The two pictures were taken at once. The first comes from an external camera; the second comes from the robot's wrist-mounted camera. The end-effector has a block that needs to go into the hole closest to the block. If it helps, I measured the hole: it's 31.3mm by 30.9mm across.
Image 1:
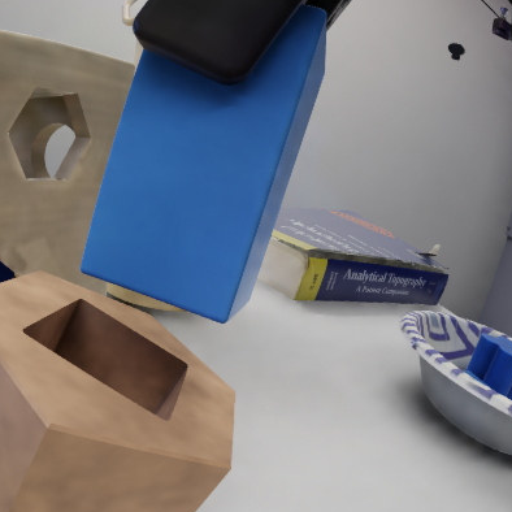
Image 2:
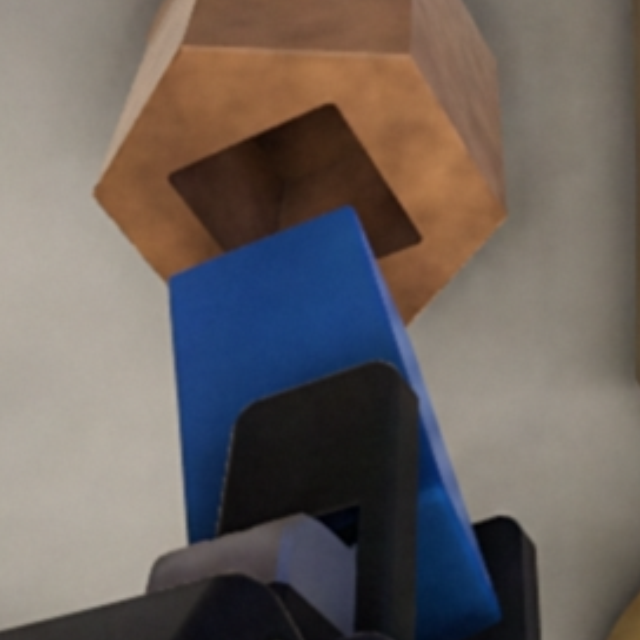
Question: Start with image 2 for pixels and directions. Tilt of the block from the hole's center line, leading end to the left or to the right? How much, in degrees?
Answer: left, 11 degrees

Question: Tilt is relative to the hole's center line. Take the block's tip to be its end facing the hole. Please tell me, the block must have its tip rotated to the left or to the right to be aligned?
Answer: To the right.

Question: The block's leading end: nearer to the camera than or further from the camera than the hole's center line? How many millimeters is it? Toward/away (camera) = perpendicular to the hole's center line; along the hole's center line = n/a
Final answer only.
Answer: further, 7.4 mm

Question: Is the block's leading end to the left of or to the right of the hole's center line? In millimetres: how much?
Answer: right, 1.8 mm

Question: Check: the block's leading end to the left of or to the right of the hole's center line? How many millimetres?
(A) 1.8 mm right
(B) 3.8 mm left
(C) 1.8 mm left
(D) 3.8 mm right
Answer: A

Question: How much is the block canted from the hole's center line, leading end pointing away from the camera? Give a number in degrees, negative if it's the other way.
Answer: 9

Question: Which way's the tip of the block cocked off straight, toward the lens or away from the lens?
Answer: Away

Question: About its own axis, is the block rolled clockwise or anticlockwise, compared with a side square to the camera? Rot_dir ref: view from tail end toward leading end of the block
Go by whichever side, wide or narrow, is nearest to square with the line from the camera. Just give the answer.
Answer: anticlockwise

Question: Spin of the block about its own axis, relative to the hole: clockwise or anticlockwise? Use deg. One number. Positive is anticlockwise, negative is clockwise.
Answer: -10

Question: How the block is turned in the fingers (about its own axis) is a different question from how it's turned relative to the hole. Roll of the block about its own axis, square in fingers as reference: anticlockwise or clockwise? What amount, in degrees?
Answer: clockwise, 10 degrees

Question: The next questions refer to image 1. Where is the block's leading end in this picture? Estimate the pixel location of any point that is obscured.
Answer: (172, 288)

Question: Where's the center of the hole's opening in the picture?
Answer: (116, 350)

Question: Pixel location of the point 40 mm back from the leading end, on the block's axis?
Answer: (231, 107)

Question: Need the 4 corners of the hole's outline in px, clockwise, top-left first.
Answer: (20, 330), (80, 297), (189, 365), (168, 423)

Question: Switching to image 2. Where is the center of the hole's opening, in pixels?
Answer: (296, 208)

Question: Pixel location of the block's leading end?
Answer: (292, 310)

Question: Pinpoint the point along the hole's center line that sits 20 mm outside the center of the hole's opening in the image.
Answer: (283, 293)

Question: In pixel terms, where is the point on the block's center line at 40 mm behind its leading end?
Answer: (329, 493)

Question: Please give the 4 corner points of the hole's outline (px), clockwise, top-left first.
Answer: (162, 174), (333, 100), (426, 241), (263, 302)

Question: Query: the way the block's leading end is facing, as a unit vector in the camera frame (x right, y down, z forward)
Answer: [-0.14, -0.49, 0.86]

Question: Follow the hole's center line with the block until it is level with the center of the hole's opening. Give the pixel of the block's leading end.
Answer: (301, 244)

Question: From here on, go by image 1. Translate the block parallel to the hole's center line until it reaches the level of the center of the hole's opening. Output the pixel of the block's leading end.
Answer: (137, 347)

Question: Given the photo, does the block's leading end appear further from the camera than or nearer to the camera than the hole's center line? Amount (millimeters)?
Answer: further, 6.8 mm
